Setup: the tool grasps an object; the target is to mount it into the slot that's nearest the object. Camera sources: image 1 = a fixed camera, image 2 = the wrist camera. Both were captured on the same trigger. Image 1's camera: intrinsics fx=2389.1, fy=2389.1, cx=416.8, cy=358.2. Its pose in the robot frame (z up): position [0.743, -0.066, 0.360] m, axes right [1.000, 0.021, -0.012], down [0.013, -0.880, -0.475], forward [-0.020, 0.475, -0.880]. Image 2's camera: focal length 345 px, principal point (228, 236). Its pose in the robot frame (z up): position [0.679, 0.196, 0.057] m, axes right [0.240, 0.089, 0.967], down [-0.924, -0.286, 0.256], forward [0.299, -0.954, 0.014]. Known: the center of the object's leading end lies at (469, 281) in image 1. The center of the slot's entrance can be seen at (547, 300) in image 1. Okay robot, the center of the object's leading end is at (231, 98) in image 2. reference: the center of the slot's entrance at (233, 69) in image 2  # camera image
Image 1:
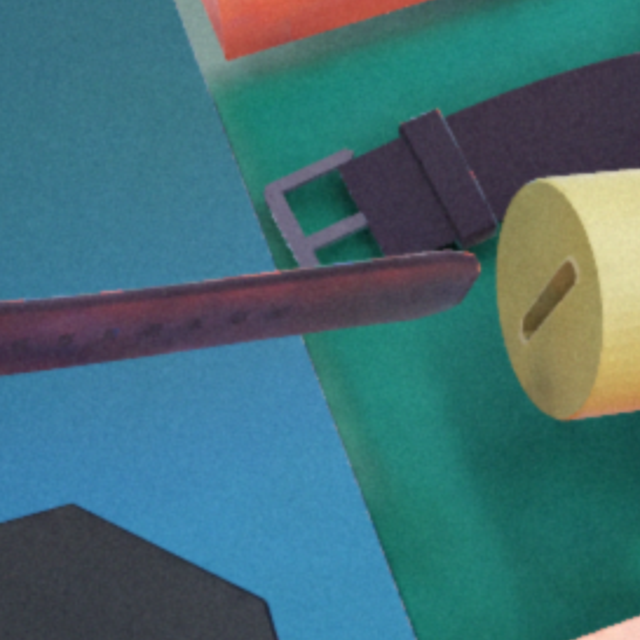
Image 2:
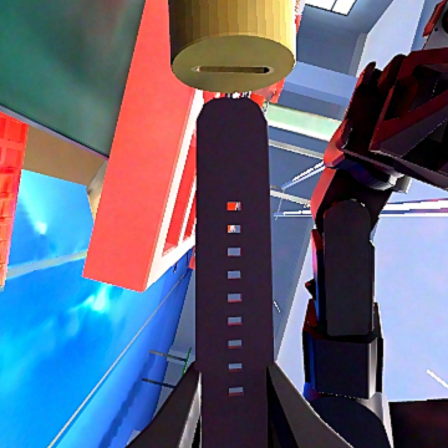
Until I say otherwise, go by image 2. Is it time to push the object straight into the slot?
No. Move the object 0.9 mm right and 5.6 mm away from the camera. Then slide it straight in.
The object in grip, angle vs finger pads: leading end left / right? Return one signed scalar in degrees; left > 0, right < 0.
1
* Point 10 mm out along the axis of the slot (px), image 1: (487, 307)
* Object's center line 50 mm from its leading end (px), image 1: (147, 309)
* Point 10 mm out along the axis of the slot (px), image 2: (234, 103)
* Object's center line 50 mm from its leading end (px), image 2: (237, 277)
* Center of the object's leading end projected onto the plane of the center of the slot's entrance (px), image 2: (229, 60)
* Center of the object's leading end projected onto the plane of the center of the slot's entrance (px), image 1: (533, 274)
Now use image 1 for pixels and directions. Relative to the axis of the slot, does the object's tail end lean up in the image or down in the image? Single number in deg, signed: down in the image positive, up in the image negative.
-1
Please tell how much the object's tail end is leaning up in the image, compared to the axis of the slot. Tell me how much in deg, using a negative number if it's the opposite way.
1
